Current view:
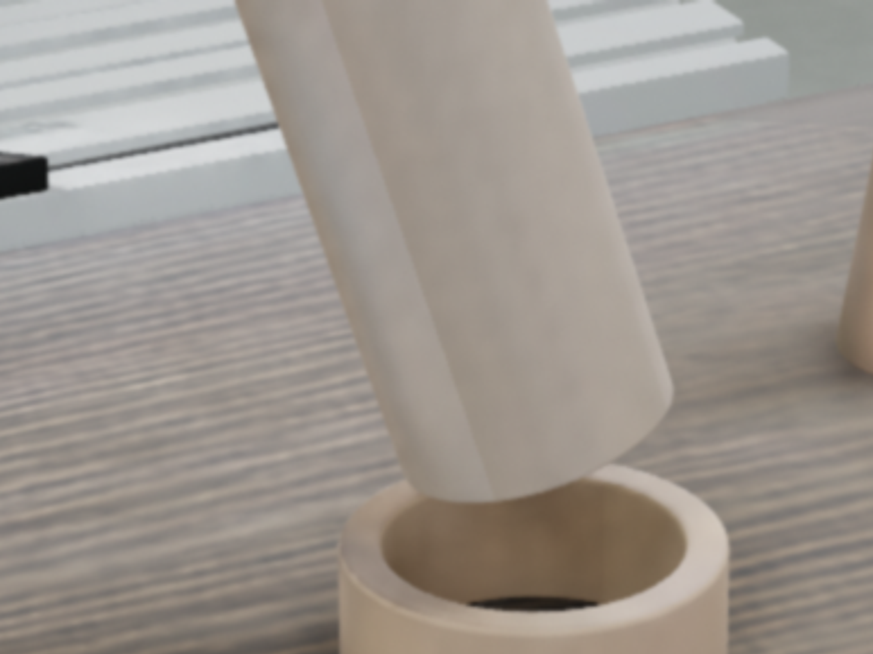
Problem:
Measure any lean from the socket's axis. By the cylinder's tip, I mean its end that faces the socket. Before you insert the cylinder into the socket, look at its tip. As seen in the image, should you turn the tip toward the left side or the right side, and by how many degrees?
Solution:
The left side, 17 degrees
